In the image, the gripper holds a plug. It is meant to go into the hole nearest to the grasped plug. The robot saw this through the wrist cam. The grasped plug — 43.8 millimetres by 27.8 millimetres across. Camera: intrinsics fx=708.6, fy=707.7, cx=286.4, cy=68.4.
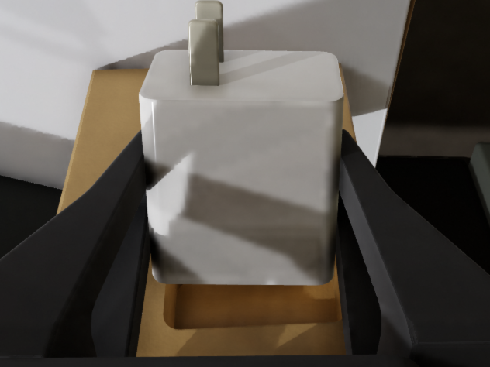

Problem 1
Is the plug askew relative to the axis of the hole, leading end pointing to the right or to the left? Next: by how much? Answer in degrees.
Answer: Left, 1°
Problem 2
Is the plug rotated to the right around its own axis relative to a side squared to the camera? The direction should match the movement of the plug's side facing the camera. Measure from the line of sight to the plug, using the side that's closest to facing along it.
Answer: No
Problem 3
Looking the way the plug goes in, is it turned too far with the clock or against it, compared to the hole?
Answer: With it
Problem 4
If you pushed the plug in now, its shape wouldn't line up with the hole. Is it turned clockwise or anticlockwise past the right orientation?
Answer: It's turned clockwise past it.
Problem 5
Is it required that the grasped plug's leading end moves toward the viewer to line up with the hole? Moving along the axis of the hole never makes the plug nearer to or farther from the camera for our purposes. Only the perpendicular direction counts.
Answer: No
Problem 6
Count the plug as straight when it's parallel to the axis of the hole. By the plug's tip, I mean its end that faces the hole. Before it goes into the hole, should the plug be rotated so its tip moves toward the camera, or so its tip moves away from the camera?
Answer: It should be rotated so its tip moves away from the camera.
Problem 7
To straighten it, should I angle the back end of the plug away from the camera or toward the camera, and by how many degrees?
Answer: Toward the camera, 14 degrees
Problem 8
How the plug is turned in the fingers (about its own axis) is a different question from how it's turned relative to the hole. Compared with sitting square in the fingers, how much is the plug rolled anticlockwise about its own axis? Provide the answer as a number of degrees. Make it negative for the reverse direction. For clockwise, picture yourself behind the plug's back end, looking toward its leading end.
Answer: -2
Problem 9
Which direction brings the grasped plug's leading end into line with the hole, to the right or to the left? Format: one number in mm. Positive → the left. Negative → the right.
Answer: -2
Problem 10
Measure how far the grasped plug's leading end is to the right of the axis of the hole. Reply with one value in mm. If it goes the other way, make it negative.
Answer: -2
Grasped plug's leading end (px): (245, 249)
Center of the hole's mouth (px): (255, 273)
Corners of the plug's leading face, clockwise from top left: (166, 215), (328, 217), (335, 287), (149, 285)
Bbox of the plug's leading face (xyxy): [149, 215, 335, 287]
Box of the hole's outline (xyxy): [161, 224, 350, 330]
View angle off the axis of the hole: 36°
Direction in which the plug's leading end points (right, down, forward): [-0.02, 0.91, 0.41]
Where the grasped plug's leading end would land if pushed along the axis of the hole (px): (246, 280)
